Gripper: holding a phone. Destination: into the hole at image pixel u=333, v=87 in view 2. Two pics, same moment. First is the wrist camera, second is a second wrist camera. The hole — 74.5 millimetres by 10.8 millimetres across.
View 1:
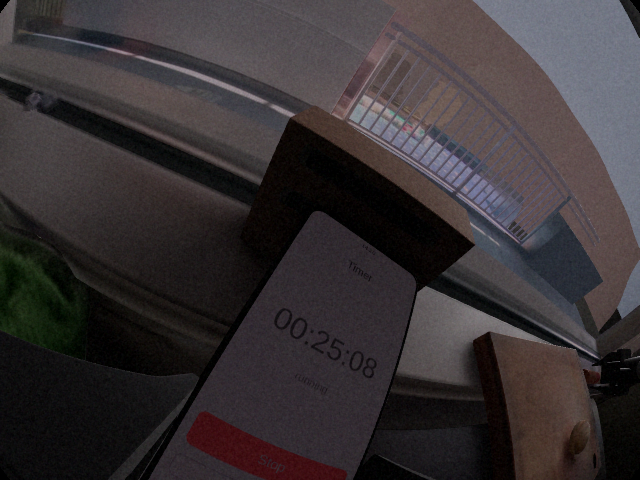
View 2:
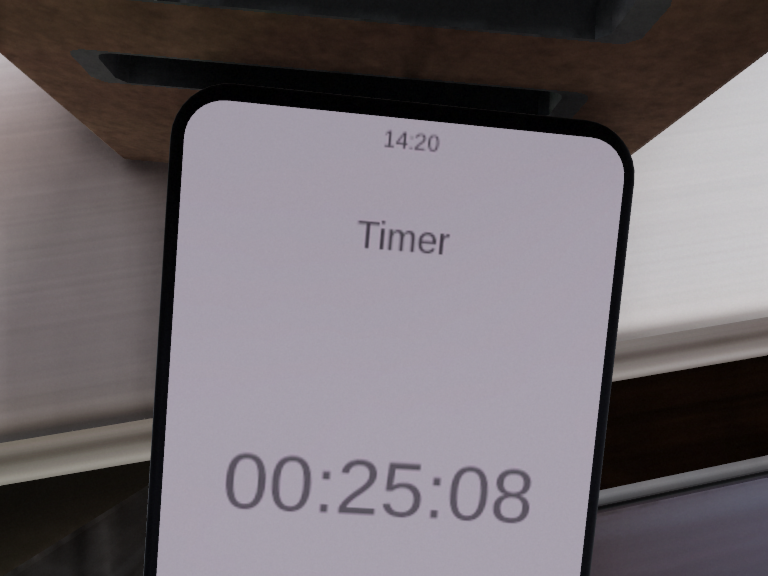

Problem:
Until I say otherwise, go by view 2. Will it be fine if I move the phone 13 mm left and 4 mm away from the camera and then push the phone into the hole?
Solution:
No. Tilt the phone's back end 11° toward the camera, pivoting on its leading end. Roll it 3° counterclockwise, as seen from its back end. Then make that move, and guide it straight in.
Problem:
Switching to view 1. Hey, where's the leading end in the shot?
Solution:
[366, 244]
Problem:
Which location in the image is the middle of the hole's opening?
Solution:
[345, 232]
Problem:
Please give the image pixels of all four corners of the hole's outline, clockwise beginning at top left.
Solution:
[291, 189], [404, 262], [392, 272], [284, 203]
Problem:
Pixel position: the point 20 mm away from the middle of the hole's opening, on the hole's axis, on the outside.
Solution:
[335, 255]
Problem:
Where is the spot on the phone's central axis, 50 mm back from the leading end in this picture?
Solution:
[333, 325]
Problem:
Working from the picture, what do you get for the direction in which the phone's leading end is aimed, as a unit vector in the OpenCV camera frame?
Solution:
[0.39, -0.68, 0.62]
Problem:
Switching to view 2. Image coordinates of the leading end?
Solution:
[411, 106]
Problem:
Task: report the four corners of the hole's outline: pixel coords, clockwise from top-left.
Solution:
[93, 51], [565, 92], [546, 118], [119, 82]
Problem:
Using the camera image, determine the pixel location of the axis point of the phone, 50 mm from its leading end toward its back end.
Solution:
[384, 412]
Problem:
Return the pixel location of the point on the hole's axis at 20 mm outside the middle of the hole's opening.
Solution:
[323, 204]
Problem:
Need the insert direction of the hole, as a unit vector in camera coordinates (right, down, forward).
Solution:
[0.07, -0.99, 0.12]
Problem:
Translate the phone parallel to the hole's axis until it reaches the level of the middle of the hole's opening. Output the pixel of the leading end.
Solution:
[413, 83]
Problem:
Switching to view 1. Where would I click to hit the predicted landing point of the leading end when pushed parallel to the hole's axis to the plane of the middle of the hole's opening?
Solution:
[368, 240]
